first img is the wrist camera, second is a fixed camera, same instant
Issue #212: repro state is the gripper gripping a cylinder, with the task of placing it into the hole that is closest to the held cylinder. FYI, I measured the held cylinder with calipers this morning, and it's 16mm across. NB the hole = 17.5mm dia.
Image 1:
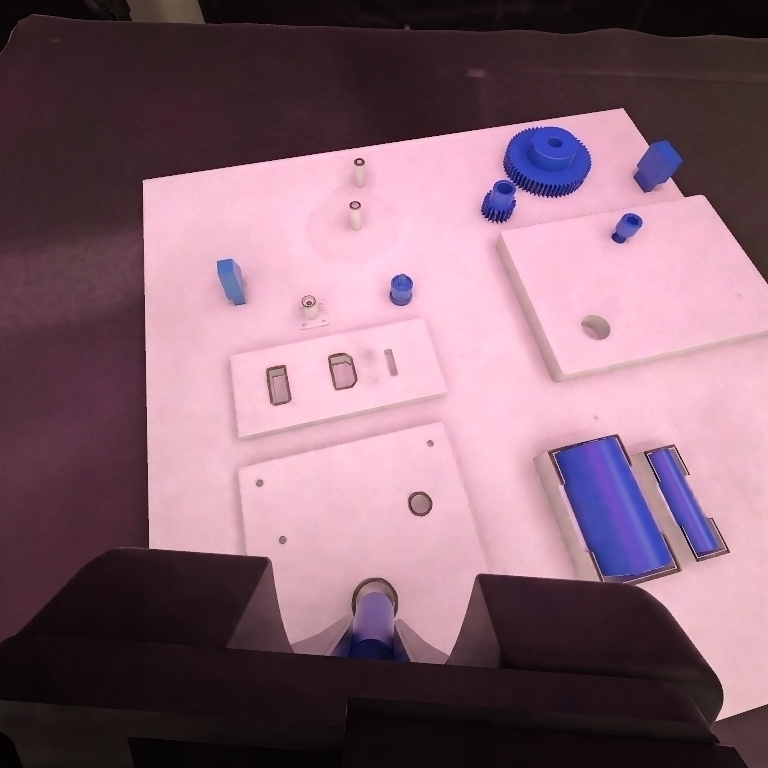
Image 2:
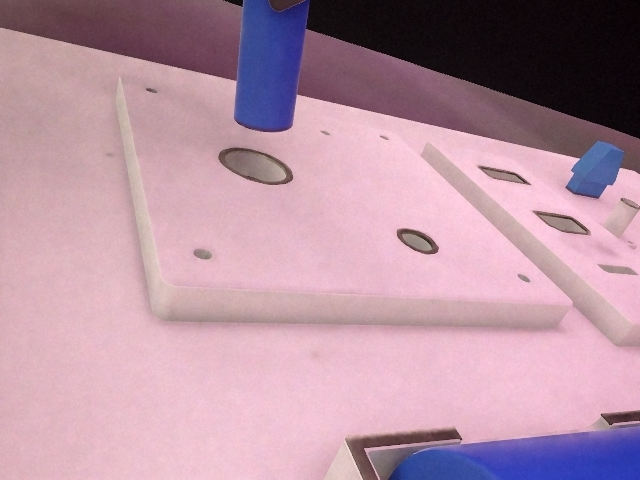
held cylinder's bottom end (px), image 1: [374, 611]
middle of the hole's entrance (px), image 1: [375, 603]
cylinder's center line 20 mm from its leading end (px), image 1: [373, 630]
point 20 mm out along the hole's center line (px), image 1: [375, 610]
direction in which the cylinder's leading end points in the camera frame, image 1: [0.00, 0.21, 0.98]
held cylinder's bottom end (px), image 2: [263, 122]
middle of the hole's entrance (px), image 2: [256, 165]
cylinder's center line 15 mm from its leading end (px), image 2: [269, 66]
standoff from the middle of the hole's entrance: 13 mm
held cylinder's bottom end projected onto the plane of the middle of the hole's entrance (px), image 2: [250, 163]
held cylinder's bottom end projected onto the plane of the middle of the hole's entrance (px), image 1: [374, 607]

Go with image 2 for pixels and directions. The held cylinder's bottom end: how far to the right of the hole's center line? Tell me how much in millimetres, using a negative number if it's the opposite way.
-2

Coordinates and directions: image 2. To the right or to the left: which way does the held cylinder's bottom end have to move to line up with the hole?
right

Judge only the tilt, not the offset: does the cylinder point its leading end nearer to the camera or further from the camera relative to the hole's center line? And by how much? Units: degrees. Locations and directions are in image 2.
0 deg

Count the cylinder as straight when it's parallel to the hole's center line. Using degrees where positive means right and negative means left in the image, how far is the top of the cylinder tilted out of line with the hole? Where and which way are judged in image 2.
-10°

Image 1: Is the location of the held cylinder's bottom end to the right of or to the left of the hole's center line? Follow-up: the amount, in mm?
0 mm
